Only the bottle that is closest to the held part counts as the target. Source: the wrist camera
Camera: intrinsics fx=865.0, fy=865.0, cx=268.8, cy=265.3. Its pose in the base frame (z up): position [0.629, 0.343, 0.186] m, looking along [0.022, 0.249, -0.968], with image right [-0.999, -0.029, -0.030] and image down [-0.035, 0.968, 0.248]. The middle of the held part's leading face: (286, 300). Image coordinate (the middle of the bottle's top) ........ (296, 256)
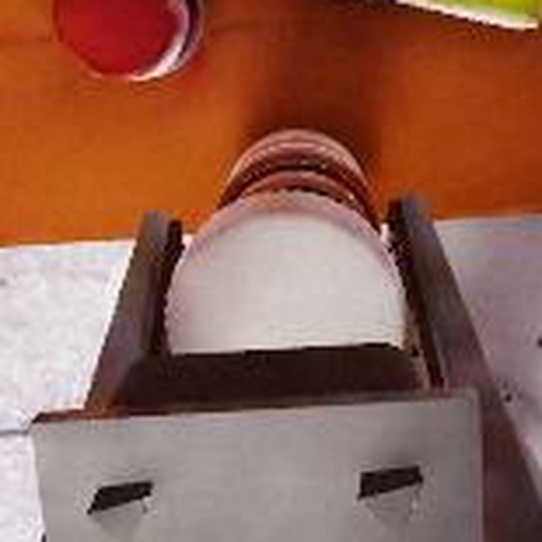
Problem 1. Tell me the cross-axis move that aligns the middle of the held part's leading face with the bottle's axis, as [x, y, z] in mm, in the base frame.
[-1.6, -0.2, 0.0]
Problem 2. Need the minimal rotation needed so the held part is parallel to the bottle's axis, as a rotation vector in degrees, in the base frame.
[5, 1, 0]
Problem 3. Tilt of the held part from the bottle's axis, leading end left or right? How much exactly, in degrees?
0 degrees
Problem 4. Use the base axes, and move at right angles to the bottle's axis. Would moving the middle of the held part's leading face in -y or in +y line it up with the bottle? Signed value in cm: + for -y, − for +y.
0.02
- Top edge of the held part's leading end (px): (286, 189)
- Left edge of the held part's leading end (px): (172, 299)
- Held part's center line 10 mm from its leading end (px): (286, 324)
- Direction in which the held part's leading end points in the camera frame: [0.02, -0.32, 0.95]
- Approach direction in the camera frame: [0.03, -0.25, 0.97]
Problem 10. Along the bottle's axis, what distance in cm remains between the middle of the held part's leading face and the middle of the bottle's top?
Hard to tell when looking along the axis: roughly 2.10 to 3.90 cm. A look from the side would help.
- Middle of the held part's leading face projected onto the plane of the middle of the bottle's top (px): (287, 257)
